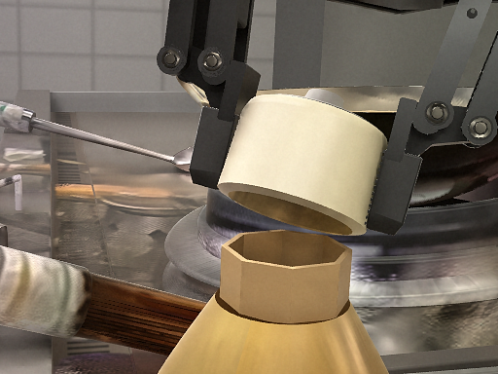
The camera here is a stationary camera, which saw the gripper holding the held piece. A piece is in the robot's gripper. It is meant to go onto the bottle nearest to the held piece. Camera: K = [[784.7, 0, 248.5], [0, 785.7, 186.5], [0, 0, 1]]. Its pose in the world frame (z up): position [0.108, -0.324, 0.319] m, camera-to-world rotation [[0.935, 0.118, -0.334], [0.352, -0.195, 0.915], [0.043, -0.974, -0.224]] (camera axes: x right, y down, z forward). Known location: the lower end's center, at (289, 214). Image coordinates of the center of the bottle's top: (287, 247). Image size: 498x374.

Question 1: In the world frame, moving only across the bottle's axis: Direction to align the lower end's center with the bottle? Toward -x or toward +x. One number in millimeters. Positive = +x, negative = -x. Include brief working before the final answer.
Move to the right ≈ -0.1 mm, along [0.96, 0.29, 0.00]
Move away from the viewer ≈ 0.3 mm, along [-0.29, 0.96, 0.00]
x: -0.1 × 0.96 + 0.3 × -0.29 = -0.2 mm
Final answer: -0.2

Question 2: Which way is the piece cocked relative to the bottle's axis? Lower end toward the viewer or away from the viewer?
Toward

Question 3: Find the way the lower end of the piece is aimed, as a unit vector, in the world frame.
[-0.12, -0.45, -0.89]

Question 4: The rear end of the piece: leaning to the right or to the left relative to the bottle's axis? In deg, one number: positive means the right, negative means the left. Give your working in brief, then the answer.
Lower end at (289, 214)
30 mm back along its center line: (325, 98)
If it were straight, that would be at (296, 88)
The difference has a component of 30.6 px to the right
At about 4.23 px/mm, that's 30.6 / 4.23 = 7.2 mm
Its rear end leans asin(7.2 / 30) = 14° that way, so its lower end points to the left
Final answer: 14

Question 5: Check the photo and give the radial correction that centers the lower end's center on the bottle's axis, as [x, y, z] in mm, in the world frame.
[-0.2, 0.3, 0.0]

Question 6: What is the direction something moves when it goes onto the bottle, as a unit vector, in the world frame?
[0.00, 0.00, -1.00]
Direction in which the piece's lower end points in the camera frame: [-0.30, 0.94, -0.17]
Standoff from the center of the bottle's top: 8.3 mm
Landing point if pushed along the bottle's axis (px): (287, 247)
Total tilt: 27°
